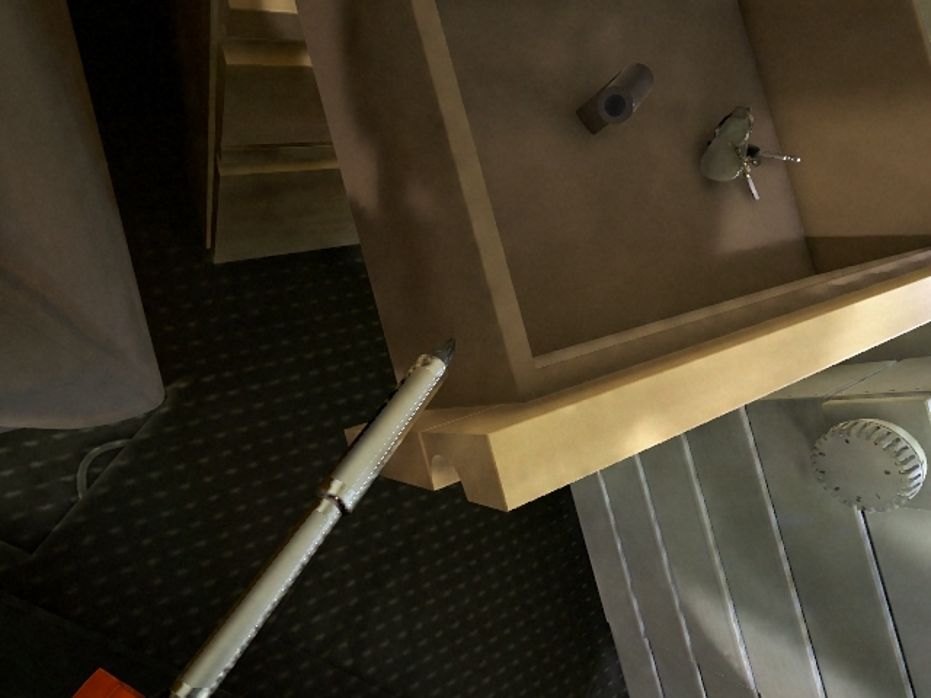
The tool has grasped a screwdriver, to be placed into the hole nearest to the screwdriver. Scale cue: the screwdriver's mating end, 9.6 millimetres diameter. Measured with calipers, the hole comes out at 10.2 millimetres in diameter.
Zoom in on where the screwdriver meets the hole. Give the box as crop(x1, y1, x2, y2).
crop(310, 10, 780, 480)
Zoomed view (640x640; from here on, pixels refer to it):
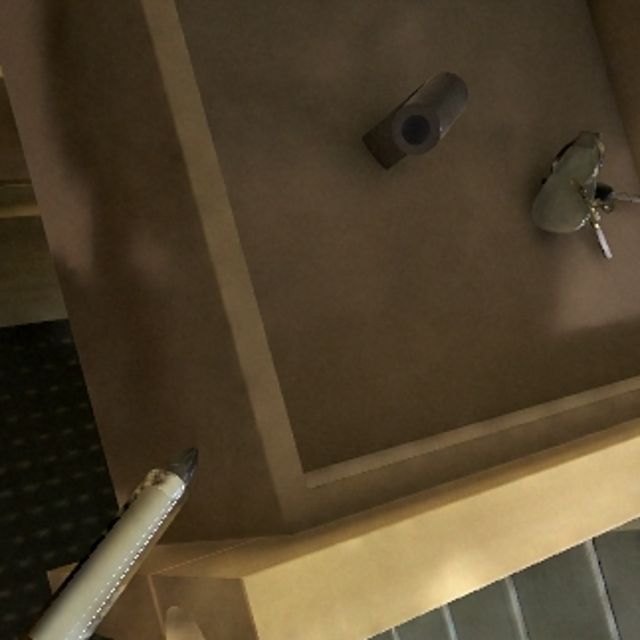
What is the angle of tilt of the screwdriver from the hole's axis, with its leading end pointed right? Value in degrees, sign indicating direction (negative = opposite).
-3.0
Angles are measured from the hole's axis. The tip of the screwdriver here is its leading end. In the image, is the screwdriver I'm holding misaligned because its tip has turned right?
No
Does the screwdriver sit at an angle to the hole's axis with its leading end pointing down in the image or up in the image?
Down
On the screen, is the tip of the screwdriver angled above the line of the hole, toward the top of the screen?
No
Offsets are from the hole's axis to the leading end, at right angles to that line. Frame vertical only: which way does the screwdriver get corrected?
Toward the top
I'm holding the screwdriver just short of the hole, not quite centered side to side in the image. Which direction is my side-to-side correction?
Leftward.
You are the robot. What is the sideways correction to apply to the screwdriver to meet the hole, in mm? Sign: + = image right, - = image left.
-4.9 mm
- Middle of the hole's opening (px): (415, 130)
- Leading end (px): (196, 448)
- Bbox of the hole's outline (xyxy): [401, 114, 430, 145]
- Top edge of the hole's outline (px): (419, 114)
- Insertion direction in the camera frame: [0.49, -0.64, 0.59]
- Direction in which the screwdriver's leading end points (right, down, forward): [0.44, -0.62, 0.65]
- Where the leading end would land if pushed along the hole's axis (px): (423, 159)
